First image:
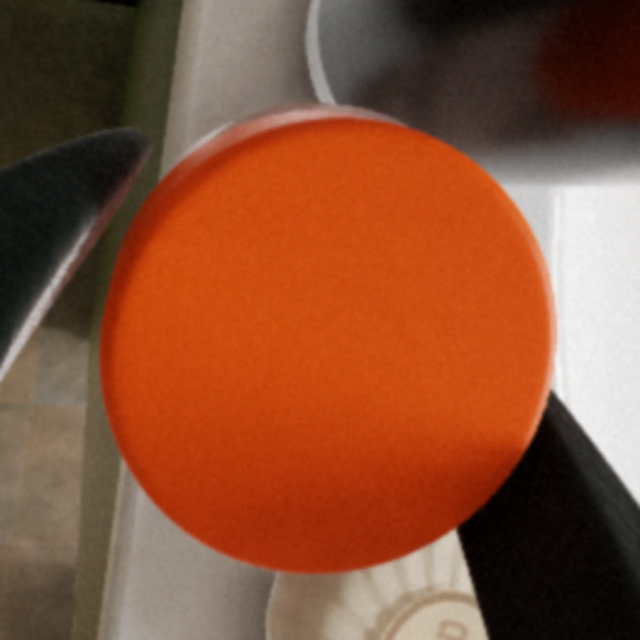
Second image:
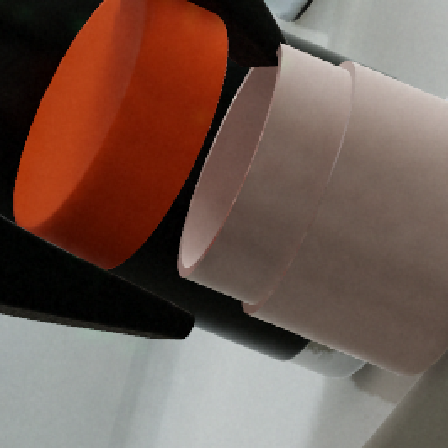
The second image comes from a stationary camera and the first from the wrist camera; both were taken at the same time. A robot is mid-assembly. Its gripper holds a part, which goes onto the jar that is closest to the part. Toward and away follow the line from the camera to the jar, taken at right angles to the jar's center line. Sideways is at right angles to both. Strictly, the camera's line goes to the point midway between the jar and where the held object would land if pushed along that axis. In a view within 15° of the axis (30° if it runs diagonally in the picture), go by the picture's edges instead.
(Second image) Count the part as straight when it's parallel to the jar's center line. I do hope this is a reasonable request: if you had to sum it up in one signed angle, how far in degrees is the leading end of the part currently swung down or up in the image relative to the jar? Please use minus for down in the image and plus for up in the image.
-2.8°
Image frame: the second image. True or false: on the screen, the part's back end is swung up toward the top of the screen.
True
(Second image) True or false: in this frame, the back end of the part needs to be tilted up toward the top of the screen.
False
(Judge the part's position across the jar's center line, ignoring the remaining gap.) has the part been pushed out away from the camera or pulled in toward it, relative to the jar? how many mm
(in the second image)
pulled in toward the camera, 9.2 mm
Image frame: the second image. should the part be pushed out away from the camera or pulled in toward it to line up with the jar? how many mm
pushed out away from the camera, 9.2 mm
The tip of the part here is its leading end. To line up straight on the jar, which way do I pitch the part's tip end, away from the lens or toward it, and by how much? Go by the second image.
Toward the lens, 8.4°
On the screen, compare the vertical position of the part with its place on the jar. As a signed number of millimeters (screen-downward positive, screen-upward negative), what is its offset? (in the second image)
+2.4 mm
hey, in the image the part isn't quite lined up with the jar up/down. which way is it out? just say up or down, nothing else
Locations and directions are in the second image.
down
